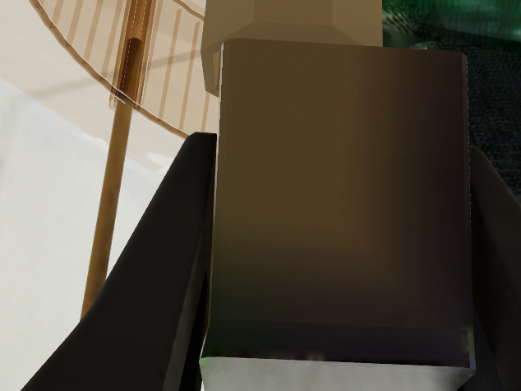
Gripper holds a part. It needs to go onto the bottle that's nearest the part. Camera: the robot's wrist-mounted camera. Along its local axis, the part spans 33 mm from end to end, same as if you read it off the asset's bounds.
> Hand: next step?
Swing the part's tail end 3° toward the camera, pivoting on its leading end. Shift the part 5.5 mm left and 2.7 mm toward the camera. Then guide it straight on.
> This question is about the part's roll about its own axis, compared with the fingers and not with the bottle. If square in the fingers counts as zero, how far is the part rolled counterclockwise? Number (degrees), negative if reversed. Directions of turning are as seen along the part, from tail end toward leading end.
0
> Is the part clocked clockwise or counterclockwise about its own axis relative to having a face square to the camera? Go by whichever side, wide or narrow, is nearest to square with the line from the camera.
clockwise
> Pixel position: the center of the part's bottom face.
(334, 109)
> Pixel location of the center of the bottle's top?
(290, 75)
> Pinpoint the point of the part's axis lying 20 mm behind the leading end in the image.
(331, 265)
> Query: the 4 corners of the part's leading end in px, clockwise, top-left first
(221, 36), (470, 52), (422, 165), (225, 155)
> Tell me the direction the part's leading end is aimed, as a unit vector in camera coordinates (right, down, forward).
[0.03, -0.87, 0.49]
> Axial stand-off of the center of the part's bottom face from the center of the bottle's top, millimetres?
3.1 mm
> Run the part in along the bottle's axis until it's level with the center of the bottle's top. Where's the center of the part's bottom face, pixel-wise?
(334, 88)
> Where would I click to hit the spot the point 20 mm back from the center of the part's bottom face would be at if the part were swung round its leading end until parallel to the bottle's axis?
(331, 262)
